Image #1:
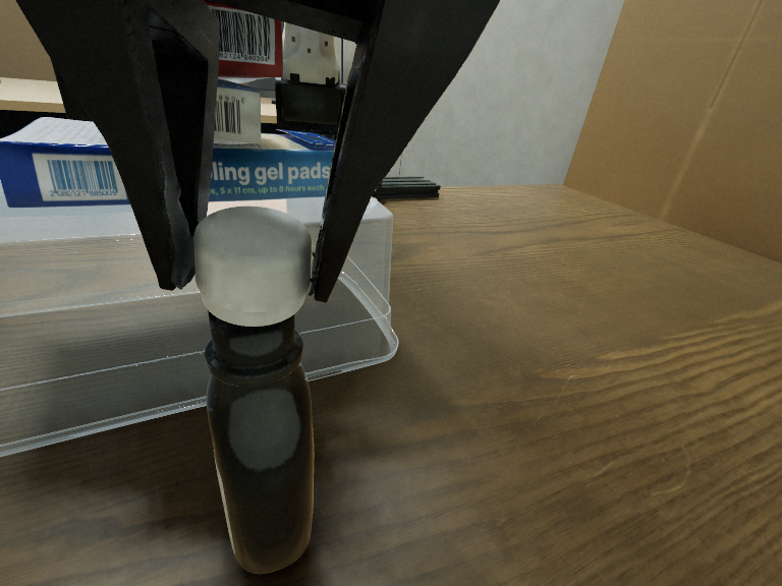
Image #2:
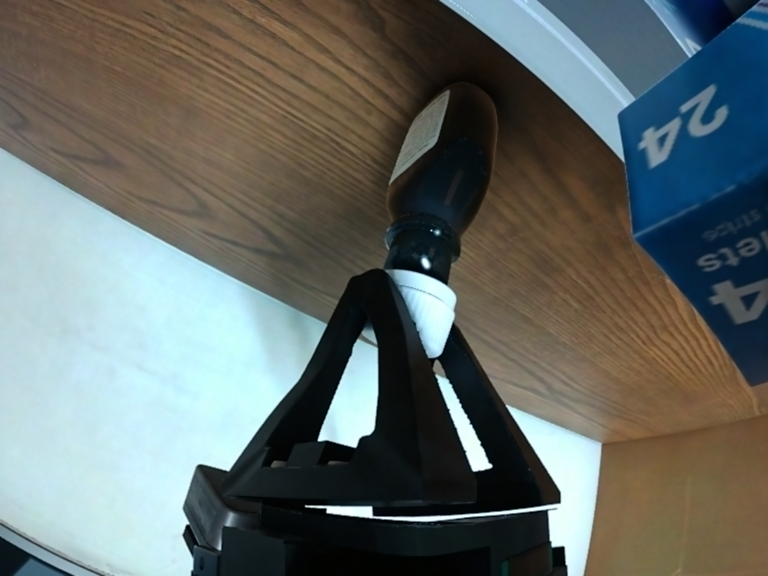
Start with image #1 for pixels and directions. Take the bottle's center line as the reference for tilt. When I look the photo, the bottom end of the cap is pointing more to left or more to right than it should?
left
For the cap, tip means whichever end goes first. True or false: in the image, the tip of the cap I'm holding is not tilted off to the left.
False
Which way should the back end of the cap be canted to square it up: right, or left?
It should be canted left.
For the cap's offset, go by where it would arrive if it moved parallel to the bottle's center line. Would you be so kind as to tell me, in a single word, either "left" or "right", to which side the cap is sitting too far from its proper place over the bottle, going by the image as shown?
right
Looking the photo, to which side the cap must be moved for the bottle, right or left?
Left
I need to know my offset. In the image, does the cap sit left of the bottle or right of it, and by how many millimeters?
Right of it, 1.1 mm
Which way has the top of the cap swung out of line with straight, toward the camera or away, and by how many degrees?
Toward the camera, 10°
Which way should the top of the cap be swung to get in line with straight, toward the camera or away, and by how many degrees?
Away from the camera, 10°
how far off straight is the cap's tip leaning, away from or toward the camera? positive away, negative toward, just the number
+10°
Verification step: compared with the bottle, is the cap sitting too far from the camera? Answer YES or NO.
YES
